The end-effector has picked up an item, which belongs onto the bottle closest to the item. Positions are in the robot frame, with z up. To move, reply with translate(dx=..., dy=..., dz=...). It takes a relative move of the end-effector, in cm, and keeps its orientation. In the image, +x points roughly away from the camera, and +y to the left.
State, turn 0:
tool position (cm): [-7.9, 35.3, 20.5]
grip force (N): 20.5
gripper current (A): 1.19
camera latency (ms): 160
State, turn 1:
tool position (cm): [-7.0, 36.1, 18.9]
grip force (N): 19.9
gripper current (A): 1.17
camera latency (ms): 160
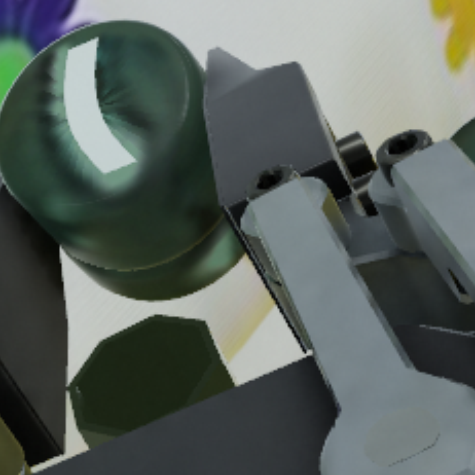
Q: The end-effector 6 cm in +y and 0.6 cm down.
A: translate(dx=0.0, dy=6.0, dz=-0.6)
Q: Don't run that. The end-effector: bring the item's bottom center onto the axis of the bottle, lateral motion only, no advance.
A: translate(dx=-0.2, dy=1.6, dz=0.0)
